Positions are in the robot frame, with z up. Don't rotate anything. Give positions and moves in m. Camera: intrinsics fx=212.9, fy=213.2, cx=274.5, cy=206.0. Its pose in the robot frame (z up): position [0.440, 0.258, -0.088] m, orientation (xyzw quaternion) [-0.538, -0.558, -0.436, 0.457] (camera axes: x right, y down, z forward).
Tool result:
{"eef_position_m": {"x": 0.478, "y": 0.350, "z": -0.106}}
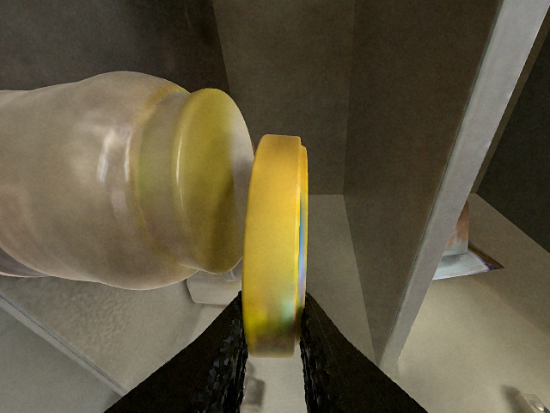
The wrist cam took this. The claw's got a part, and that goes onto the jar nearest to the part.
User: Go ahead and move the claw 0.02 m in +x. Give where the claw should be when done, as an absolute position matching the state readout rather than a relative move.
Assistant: {"x": 0.498, "y": 0.350, "z": -0.106}
